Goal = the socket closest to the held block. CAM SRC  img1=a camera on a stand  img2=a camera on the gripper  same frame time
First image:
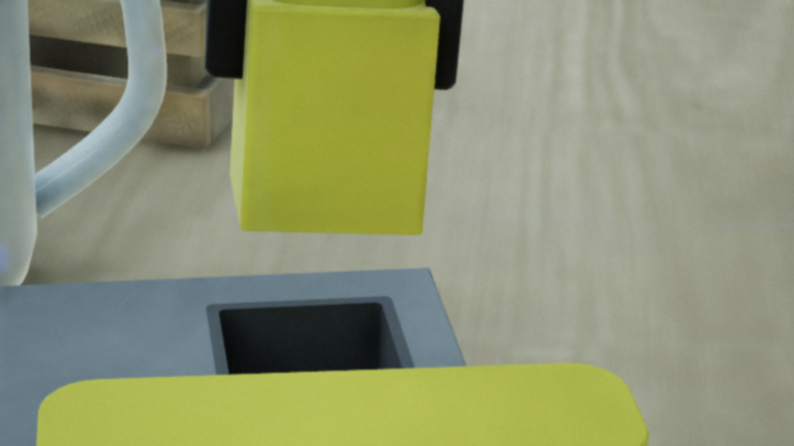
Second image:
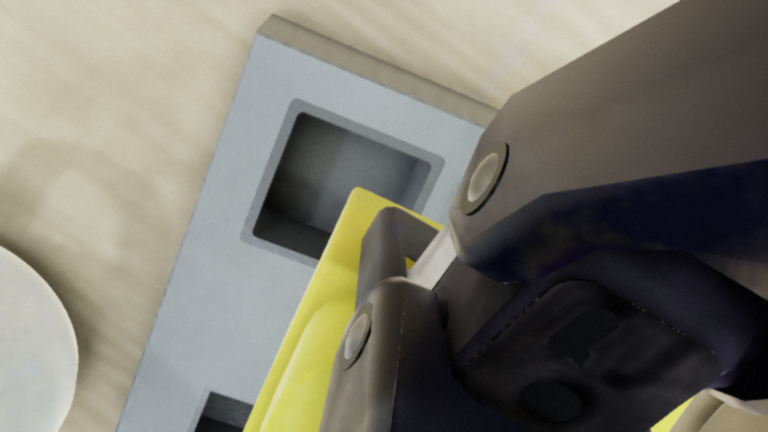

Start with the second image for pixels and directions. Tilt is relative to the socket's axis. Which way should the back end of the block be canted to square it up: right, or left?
It should be canted right.
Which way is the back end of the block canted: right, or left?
It's canted left.
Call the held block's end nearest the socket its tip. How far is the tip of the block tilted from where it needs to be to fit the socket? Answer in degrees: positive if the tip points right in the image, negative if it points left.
+5°
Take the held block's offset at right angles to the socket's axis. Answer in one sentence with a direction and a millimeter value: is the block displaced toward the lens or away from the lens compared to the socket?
It is displaced 4.8 mm away from the lens.
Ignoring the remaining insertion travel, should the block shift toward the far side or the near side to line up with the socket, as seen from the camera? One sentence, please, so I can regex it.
It should shift toward the near side.
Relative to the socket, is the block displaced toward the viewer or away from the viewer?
Away from the viewer
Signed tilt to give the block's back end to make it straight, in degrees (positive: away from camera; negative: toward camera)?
+6°
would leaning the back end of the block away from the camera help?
yes
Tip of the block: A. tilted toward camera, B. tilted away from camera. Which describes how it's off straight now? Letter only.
B
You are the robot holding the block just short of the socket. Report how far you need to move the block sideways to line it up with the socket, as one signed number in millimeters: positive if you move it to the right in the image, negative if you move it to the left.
-11.3 mm
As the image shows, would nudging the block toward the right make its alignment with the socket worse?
Yes
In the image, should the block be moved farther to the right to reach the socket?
No
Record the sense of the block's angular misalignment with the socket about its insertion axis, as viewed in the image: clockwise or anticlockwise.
clockwise
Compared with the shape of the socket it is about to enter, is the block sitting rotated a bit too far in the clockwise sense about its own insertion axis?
Yes
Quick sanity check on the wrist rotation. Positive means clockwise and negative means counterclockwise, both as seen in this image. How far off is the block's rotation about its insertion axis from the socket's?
2°
